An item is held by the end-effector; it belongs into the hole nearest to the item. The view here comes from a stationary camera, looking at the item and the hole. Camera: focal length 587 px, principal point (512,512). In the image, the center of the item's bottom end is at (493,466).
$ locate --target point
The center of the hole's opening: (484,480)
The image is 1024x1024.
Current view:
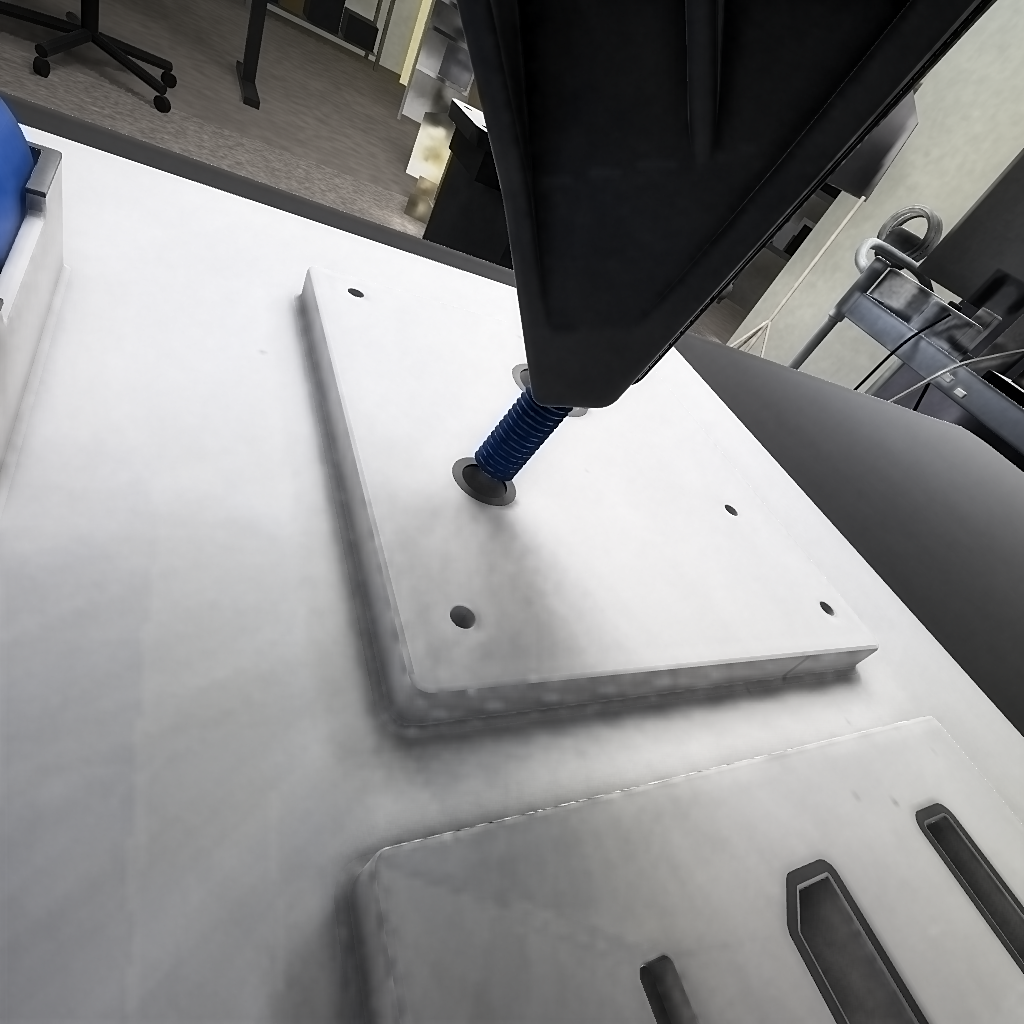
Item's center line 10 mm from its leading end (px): (526,426)
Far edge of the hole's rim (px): (491,468)
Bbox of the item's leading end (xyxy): [474, 449, 512, 483]
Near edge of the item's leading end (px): (487,476)
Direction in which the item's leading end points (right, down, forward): [-0.56, 0.62, 0.54]
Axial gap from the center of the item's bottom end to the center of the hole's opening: 3.4 mm
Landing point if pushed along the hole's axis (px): (485,479)
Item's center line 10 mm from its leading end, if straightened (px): (518,422)
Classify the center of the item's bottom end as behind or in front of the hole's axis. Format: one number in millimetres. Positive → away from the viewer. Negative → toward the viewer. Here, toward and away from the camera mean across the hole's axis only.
0.4
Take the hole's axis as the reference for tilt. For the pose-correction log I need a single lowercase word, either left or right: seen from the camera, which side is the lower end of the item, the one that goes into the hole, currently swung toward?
left
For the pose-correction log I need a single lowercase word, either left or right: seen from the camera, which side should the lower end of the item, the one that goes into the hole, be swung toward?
right
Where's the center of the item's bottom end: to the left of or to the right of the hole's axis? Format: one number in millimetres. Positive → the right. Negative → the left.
0.1
